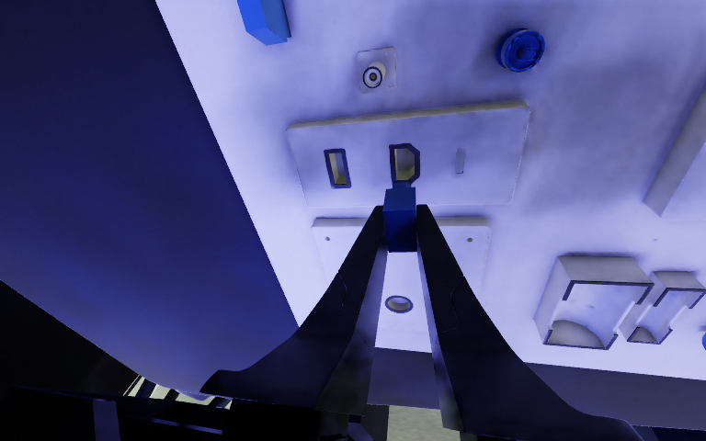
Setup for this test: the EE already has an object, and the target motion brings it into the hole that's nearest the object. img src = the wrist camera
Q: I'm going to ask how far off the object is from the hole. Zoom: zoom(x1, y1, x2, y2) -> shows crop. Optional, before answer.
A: zoom(310, 110, 460, 260)
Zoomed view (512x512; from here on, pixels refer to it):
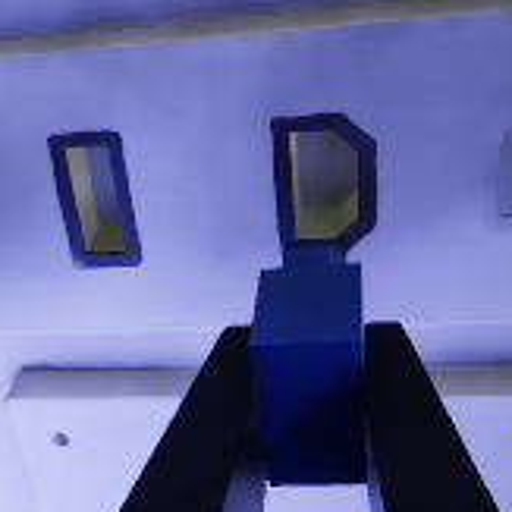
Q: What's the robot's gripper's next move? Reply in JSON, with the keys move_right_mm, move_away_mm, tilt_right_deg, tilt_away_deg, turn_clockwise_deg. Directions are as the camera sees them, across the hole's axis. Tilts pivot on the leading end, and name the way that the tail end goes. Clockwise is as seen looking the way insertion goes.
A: {"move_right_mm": -0.5, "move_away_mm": -2.9, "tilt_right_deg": -1, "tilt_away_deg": -1, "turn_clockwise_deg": 0}
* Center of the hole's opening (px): (325, 187)
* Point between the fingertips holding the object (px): (302, 349)
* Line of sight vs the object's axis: 32 degrees
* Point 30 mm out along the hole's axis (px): (316, 288)
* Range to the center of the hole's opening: 15.2 cm
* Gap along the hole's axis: 26 mm
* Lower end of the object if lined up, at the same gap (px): (317, 274)
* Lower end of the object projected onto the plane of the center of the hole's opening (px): (326, 204)
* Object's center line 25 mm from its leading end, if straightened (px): (310, 407)
